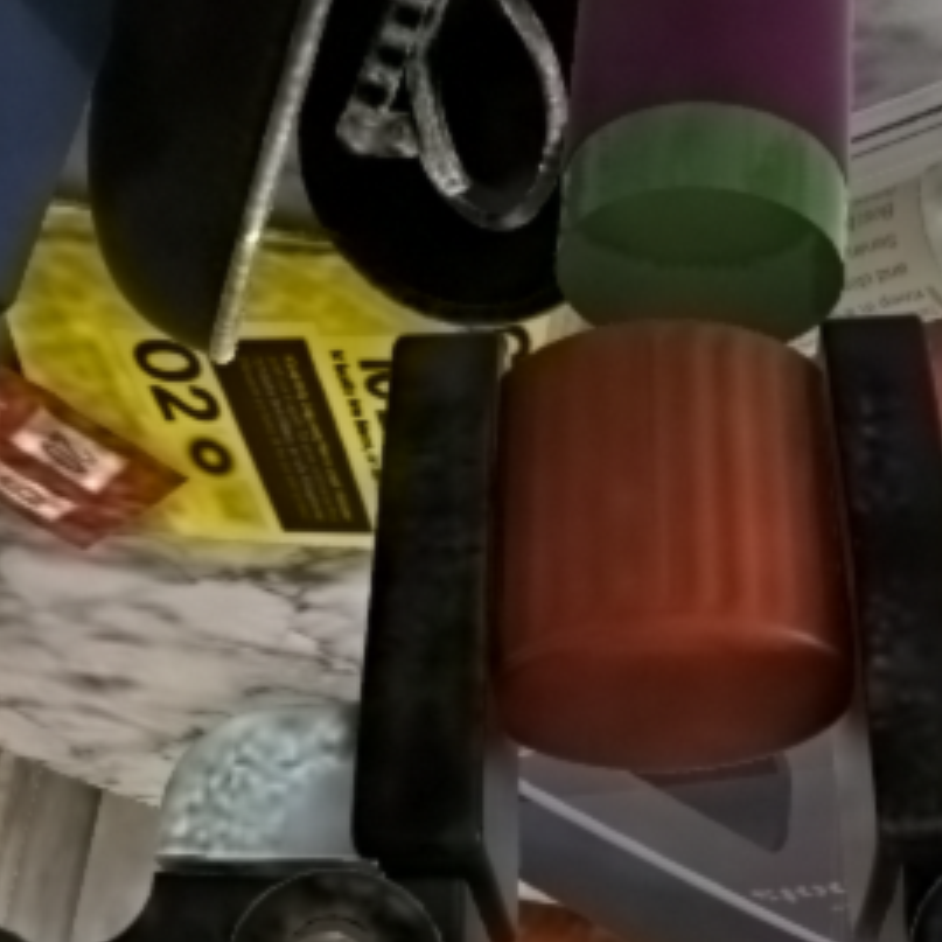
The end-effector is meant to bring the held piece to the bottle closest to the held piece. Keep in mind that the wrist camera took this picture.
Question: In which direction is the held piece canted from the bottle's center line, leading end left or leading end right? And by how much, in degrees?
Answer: 5° left

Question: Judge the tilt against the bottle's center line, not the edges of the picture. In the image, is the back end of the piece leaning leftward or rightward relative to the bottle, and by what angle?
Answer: Rightward, 5°

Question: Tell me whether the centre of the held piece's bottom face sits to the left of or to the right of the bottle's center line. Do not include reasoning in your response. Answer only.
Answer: left

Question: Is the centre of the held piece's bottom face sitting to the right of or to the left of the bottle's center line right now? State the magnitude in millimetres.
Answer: 2.0 mm left

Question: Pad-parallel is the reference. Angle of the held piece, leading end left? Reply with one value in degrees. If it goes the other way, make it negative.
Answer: 0

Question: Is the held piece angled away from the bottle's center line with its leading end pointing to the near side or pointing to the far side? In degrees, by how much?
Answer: 1° to the far side
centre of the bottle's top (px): (699, 278)
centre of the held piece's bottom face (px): (659, 417)
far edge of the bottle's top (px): (692, 359)
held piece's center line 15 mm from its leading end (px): (666, 613)
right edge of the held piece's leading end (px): (835, 414)
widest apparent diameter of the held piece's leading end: 353 px
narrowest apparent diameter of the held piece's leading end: 186 px
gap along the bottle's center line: 10.8 mm
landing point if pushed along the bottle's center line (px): (669, 290)
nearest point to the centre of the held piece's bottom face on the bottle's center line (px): (690, 406)
